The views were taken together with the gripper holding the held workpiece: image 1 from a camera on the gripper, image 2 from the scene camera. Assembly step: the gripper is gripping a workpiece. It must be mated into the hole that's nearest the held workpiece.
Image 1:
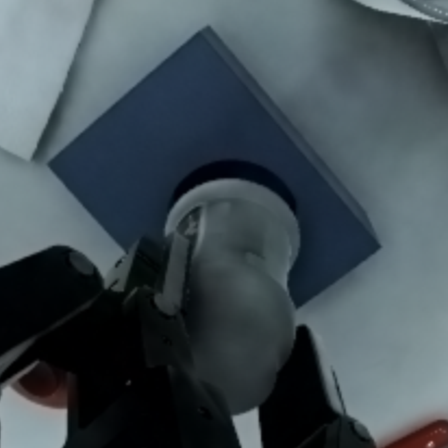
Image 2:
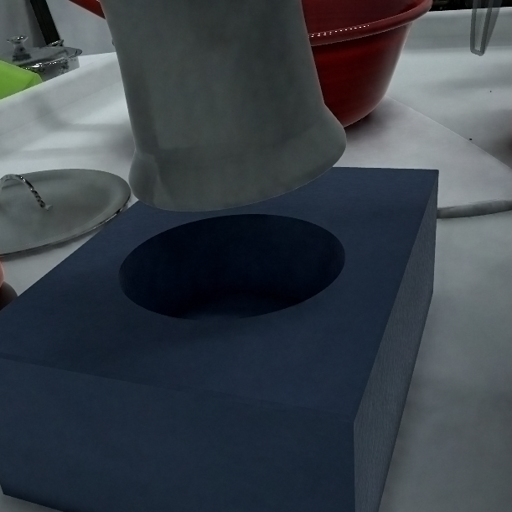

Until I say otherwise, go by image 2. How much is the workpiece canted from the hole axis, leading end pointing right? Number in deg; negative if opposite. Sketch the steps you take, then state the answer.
Leading end at (236, 162)
20 mm back along its center line: (215, 65)
If it were straight, that would be at (226, 62)
The difference has a component of 10.9 px left
At about 5.24 px/mm, that's 10.9 / 5.24 = 2.1 mm
Its back end leans asin(2.1 / 20) = 6° that way, so its leading end points right
=> 6
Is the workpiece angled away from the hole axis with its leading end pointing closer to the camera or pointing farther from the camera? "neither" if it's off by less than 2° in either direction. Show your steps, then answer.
If it were straight, the workpiece would be seen about 72° from end-on
It's seen about 69° from end-on
Its back end leans 72 - 69 = 3° closer to the camera, so its leading end points farther from the camera
=> farther
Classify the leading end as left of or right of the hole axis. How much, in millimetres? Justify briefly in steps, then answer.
Leading end at (236, 162), hole at (230, 259)
Gap along the axis ≈ 21.5 mm
Pushed straight in, it lands at (245, 256)
Its miss has a component of 16.0 px right
Scale that way ≈ 4.55 px/mm
Offset = 16.0 / 4.55 = 3.5 mm
=> right, 3.5 mm
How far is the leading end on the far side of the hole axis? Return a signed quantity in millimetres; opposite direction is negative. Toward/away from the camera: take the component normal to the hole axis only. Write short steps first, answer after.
Image 2: leading end at (236, 162), hole at (230, 259)
Image 1: leading end at (232, 238), hole at (232, 223)
Let g be the gap along the axis, d the offset away from image 2's camera, and s the offset to the right in image 2
s ≈ 3.5 mm
In image 2 it looks 19.6 mm out along the axis: 0.89 g + 0.45 d - 0.01 s = 19.6
In image 1 it looks 0.4 mm across the axis (right is positive): -0.94 d + 0.34 s = 0.4
Solving: g = 21.6 mm, d = 0.8 mm
=> 0.8
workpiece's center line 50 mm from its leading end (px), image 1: (221, 331)
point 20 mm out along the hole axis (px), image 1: (229, 245)
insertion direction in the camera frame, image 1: [0.03, -0.16, 0.99]
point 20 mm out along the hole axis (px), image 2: (220, 173)
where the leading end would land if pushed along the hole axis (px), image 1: (234, 215)
